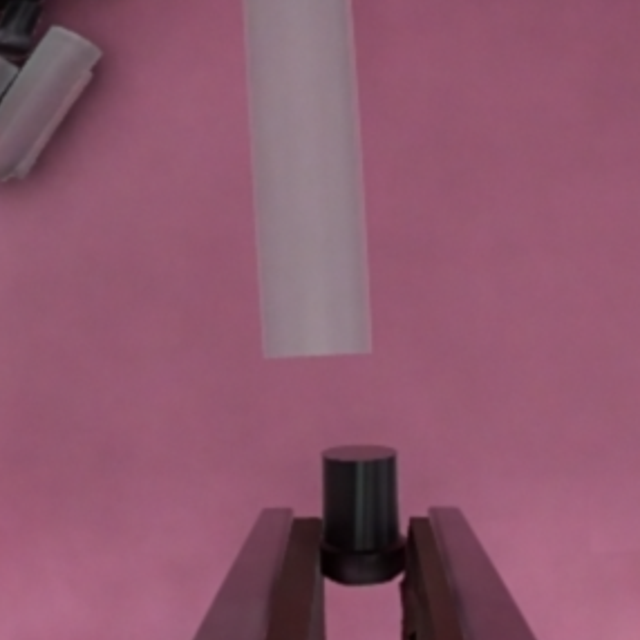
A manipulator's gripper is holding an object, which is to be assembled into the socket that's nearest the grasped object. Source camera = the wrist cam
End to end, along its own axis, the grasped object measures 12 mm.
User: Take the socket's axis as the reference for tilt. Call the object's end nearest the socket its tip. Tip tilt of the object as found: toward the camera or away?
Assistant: As found, the tip is tilted 3.7° toward the camera.
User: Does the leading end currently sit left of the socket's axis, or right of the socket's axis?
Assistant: Right
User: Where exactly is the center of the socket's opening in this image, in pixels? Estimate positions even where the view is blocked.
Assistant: (317, 354)
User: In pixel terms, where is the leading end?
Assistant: (358, 452)
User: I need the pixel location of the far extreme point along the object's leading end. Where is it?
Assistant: (357, 444)
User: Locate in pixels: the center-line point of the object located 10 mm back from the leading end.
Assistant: (361, 554)
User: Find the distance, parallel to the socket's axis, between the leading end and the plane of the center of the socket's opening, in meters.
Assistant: 0.0091 m
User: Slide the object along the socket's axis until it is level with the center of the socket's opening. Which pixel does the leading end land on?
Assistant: (354, 353)
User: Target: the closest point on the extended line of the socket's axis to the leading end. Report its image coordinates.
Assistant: (322, 453)
